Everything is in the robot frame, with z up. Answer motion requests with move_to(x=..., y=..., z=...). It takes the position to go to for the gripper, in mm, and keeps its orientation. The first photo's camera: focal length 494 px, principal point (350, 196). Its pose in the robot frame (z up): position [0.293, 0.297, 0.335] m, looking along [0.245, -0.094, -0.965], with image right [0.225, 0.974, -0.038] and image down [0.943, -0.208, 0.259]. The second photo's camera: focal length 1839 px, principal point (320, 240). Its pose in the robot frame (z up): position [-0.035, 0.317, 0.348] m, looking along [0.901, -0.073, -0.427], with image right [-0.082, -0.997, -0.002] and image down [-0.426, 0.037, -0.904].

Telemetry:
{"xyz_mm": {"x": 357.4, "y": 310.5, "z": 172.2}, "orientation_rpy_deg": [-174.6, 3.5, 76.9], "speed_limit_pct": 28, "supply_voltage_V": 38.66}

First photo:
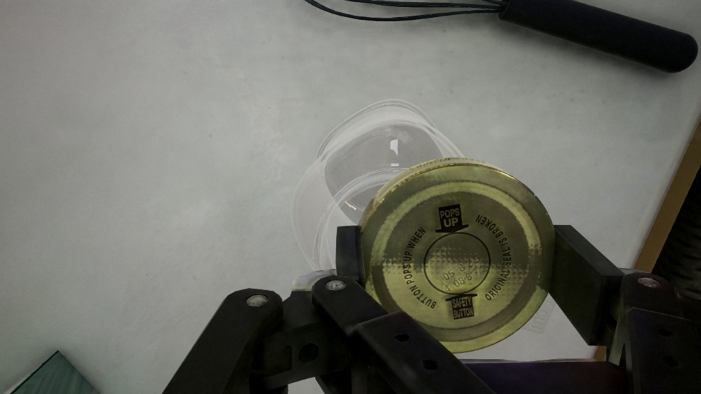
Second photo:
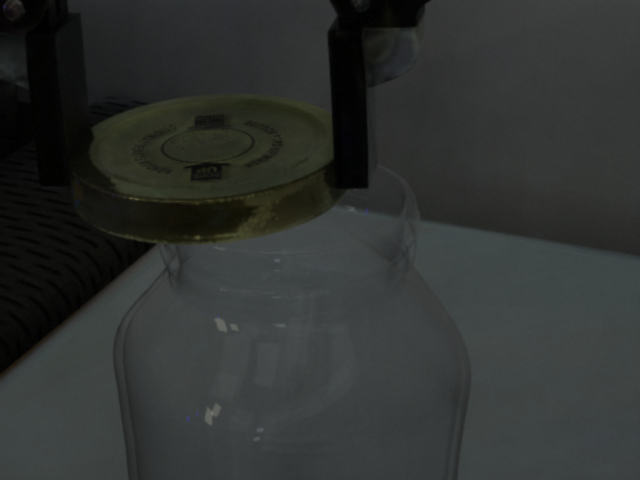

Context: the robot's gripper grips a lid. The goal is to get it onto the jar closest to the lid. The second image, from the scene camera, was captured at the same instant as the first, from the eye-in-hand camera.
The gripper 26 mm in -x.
move_to(x=331.4, y=310.5, z=172.2)
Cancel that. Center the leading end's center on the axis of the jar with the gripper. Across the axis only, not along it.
move_to(x=358.2, y=293.1, z=172.2)
